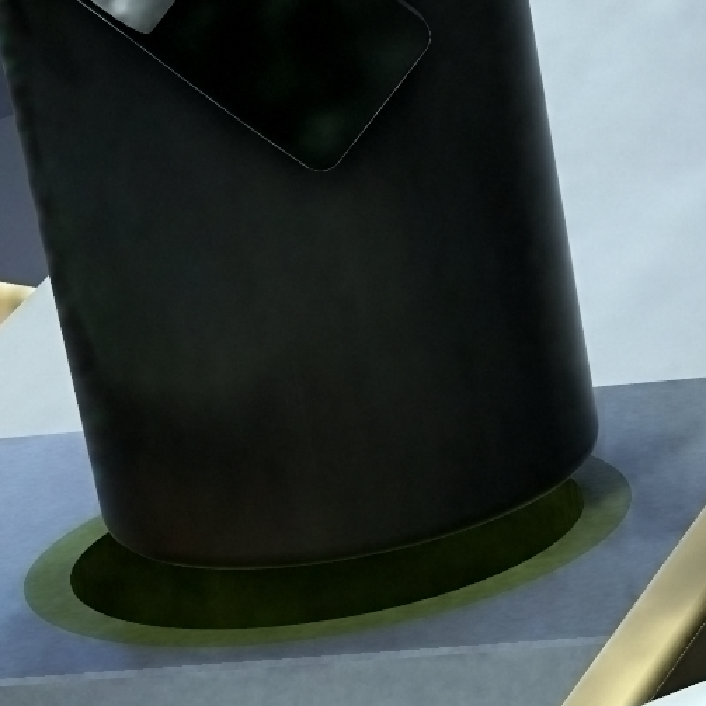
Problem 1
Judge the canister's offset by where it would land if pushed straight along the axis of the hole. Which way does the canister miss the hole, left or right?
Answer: right

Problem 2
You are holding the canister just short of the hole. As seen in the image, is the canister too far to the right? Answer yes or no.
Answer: Yes

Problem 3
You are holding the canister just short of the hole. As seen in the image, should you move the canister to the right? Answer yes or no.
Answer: No

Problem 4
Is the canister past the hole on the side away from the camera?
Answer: Yes

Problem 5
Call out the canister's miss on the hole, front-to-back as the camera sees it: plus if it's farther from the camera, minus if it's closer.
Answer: +7.9 mm

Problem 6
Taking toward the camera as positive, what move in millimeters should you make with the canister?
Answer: 7.9 mm
